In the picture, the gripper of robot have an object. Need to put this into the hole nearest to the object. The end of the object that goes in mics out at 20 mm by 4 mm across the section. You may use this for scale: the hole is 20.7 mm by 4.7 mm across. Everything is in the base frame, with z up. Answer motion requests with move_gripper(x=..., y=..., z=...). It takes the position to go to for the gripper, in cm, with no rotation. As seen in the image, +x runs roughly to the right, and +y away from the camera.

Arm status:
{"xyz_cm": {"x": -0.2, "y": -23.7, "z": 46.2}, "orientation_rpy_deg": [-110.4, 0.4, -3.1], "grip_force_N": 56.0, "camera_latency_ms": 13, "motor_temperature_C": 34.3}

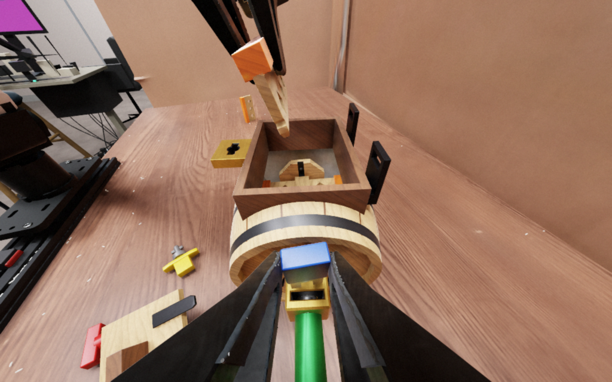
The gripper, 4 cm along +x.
move_gripper(x=3.8, y=-23.7, z=46.2)
